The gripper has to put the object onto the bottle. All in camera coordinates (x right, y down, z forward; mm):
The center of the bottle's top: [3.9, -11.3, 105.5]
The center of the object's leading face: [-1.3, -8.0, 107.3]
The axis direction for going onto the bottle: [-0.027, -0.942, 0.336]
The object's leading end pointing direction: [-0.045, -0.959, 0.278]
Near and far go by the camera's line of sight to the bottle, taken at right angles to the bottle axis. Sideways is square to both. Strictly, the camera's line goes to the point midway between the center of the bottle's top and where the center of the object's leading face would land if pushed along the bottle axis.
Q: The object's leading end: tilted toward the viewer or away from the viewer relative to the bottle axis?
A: Toward
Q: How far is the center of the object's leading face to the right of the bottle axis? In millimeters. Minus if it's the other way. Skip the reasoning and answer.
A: -5.4
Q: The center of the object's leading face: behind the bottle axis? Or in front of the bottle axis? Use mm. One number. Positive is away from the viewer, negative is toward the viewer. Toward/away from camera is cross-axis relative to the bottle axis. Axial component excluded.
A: 2.7
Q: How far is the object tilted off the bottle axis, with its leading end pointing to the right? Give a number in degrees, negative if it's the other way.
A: -1
